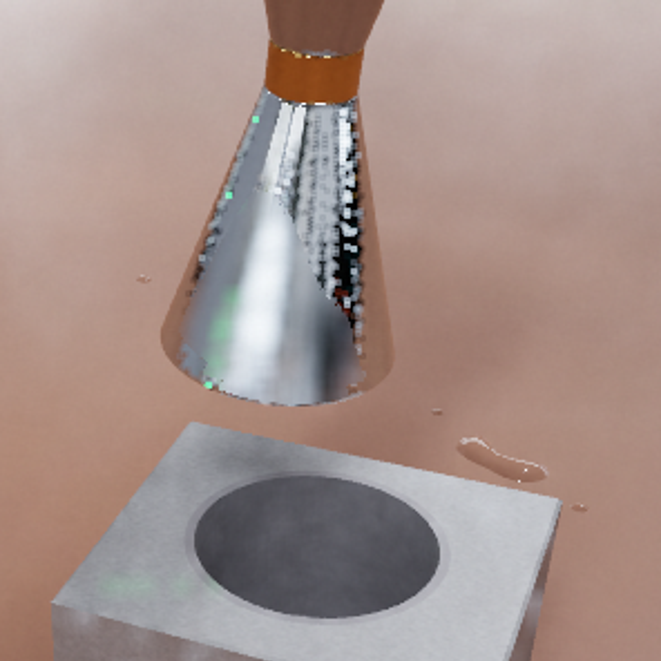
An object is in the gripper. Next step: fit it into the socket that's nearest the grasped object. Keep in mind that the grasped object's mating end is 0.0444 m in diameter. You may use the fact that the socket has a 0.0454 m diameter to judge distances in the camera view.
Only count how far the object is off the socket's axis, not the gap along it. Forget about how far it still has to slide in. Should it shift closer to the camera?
Yes
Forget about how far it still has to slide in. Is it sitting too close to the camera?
No
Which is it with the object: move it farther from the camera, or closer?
Move it closer to the camera, 24.5 mm.
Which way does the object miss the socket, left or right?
left
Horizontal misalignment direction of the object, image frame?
left
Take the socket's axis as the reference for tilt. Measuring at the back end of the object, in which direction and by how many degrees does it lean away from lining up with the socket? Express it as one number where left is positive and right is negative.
-4°
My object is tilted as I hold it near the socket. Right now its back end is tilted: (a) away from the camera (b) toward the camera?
b
